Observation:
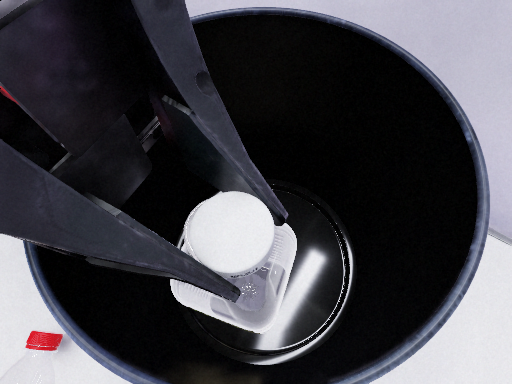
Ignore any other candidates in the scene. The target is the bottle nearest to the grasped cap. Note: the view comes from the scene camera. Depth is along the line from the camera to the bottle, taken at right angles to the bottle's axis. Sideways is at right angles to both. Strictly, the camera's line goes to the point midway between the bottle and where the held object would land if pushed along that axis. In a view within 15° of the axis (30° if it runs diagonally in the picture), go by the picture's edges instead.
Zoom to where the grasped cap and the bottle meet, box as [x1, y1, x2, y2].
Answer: [110, 180, 290, 360]
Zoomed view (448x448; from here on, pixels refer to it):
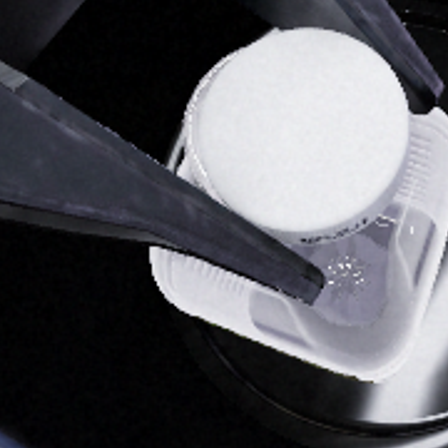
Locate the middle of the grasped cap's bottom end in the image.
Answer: (310, 142)
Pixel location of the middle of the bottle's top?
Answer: (270, 117)
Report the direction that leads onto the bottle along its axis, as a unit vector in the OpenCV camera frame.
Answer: [0.05, 0.45, 0.89]
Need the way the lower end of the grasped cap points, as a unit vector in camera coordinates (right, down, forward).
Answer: [0.06, 0.44, 0.89]
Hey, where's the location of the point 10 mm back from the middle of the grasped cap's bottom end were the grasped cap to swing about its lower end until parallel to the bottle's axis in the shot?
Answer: (304, 126)
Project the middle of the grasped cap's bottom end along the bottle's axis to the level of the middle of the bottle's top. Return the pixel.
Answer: (310, 143)
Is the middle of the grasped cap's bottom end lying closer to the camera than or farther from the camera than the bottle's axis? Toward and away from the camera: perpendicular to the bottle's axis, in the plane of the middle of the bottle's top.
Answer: closer
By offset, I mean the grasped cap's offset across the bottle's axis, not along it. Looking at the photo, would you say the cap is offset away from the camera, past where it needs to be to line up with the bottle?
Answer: No
